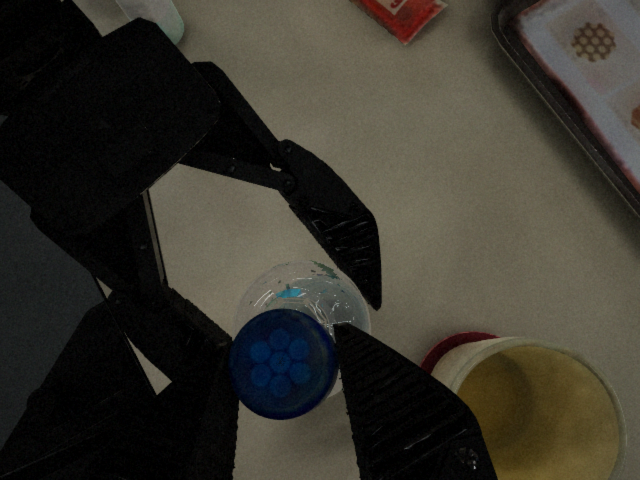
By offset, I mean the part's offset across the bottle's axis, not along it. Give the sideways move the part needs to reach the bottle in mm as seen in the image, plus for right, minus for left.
-1.9 mm
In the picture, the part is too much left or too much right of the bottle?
Too much right
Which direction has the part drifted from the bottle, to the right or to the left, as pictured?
It has drifted to the right.
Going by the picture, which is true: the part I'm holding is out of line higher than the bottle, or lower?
lower
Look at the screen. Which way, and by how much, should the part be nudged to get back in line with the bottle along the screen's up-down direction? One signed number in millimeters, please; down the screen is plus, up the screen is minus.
-8.9 mm
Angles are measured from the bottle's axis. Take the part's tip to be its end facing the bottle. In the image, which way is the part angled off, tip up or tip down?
Tip down
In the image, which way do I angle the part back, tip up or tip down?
Tip up
